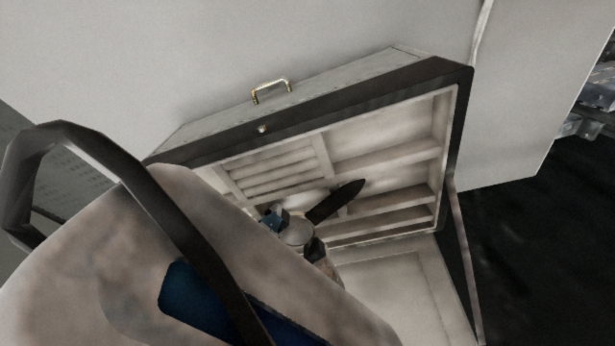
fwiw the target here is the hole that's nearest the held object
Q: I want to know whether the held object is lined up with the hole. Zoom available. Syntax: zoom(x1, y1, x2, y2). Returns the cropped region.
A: zoom(210, 120, 370, 280)
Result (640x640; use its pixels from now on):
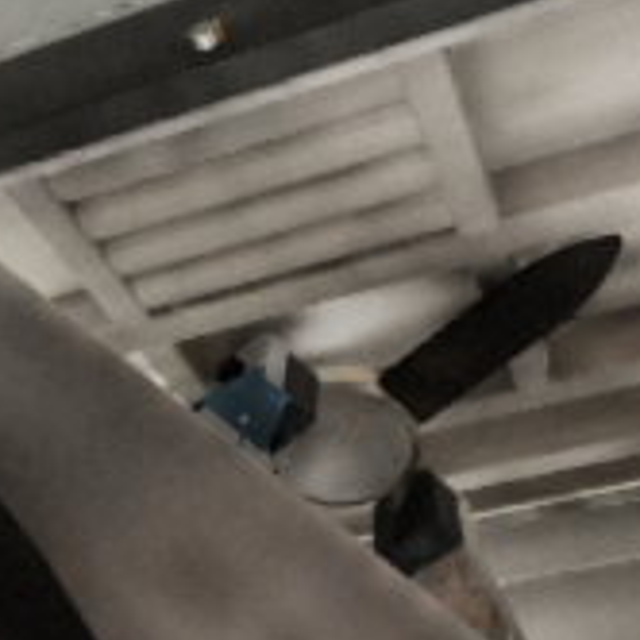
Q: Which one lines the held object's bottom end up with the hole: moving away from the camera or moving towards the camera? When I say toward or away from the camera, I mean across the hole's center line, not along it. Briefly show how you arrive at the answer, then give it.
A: Leading end at (341, 425), hole at (351, 368)
Gap along the axis ≈ 11.1 mm
Pushed straight in, it lands at (342, 385)
Its miss has a component of 16.8 px away from the camera
Scale that way ≈ 2.74 px/mm
Offset = 16.8 / 2.74 = 6.1 mm
Final answer: Towards
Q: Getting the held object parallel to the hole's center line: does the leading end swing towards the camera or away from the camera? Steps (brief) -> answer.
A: Leading end at (341, 425)
10 mm back along its center line: (341, 456)
If it were straight, that would be at (341, 465)
The difference has a component of 7.0 px towards the camera
At about 2.67 px/mm, that's 7.0 / 2.67 = 2.6 mm
Its rear end leans asin(2.6 / 10) = 15° that way, so its leading end points away from the camera
Final answer: Towards
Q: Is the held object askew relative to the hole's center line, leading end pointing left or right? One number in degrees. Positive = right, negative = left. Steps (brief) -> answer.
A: Leading end at (341, 425)
10 mm back along its center line: (341, 456)
If it were straight, that would be at (341, 465)
The difference has a component of 0.3 px right
At about 4.71 px/mm, that's 0.3 / 4.71 = 0.1 mm
Its rear end leans asin(0.1 / 10) = 1° that way, so its leading end points left
Final answer: -1
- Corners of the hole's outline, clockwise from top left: (170, 344), (471, 264), (518, 391), (256, 451)
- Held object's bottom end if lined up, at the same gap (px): (351, 408)
